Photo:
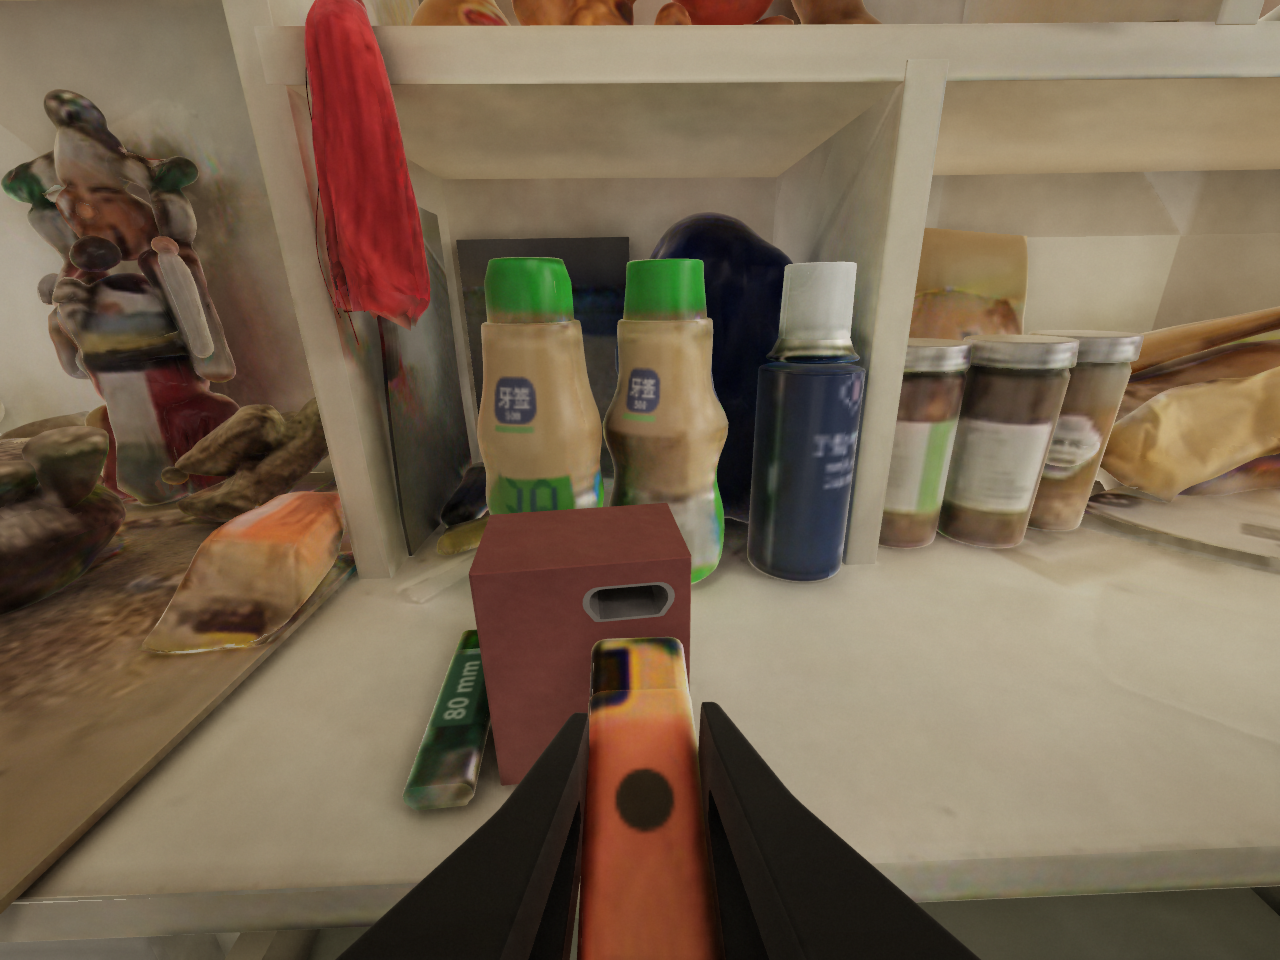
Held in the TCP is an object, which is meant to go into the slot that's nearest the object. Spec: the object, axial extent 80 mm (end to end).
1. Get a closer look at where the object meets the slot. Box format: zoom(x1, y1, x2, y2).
zoom(380, 330, 1010, 960)
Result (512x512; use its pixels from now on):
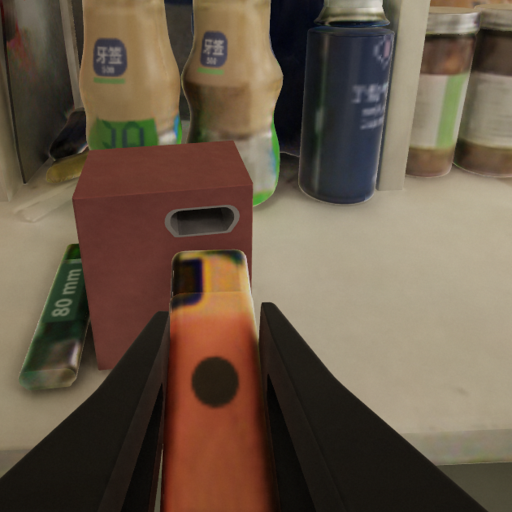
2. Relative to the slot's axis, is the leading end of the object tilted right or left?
right
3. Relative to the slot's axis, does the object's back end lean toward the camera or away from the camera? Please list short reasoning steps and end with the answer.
Leading end at [209, 258]
50 mm back along its center line: [218, 463]
If it were straight, that would be at [240, 426]
The difference has a component of 39.6 px away from the camera
At about 3.37 px/mm, that's 39.6 / 3.37 = 11.8 mm
Its back end leans asin(11.8 / 50) = 14° that way, so its leading end points toward the camera
=> away
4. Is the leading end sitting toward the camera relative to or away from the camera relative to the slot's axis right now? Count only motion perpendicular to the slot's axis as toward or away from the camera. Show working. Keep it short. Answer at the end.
Leading end at [209, 258], slot at [202, 221]
Gap along the axis ≈ 25.7 mm
Pushed straight in, it lands at [200, 212]
Its miss has a component of 8.6 px toward the camera
Scale that way ≈ 2.38 px/mm
Offset = 8.6 / 2.38 = 3.6 mm
=> toward
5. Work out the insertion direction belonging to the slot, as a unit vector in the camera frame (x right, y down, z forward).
[-0.12, -0.34, 0.93]
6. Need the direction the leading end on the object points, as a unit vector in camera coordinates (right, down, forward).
[-0.04, -0.56, 0.83]
